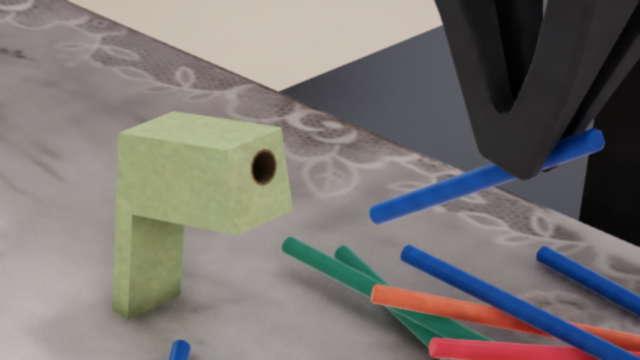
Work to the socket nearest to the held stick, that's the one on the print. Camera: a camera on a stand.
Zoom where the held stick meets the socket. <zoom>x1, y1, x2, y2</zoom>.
<zoom>190, 70, 480, 360</zoom>
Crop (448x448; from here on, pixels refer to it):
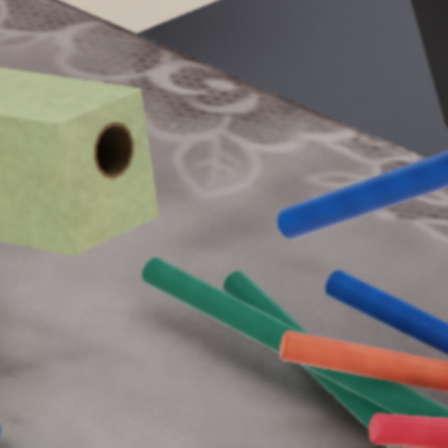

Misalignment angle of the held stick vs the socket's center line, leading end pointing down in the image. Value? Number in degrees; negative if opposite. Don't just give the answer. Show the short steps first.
Leading end at (288, 223)
30 mm back along its center line: (414, 180)
If it were straight, that would be at (444, 251)
The difference has a component of 65.1 px up in the image
At about 7.07 px/mm, that's 65.1 / 7.07 = 9.2 mm
Its back end leans asin(9.2 / 30) = 18° that way, so its leading end points down in the image
Final answer: 18

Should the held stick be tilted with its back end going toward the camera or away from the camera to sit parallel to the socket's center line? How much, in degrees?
13° away

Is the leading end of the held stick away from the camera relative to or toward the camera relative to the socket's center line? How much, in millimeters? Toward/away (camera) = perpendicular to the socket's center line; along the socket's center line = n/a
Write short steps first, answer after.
Leading end at (288, 223), socket at (114, 150)
Gap along the axis ≈ 31.5 mm
Pushed straight in, it lands at (138, 197)
Its miss has a component of 31.9 px away from the camera
Scale that way ≈ 4.56 px/mm
Offset = 31.9 / 4.56 = 7.0 mm
Final answer: 7.0 mm away

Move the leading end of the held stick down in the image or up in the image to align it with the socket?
Up

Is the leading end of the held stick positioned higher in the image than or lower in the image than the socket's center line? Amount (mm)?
6.4 mm lower
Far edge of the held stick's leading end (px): (301, 225)
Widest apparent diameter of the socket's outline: 49 px
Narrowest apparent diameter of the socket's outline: 34 px
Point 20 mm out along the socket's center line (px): (208, 166)
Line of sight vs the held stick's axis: 39°
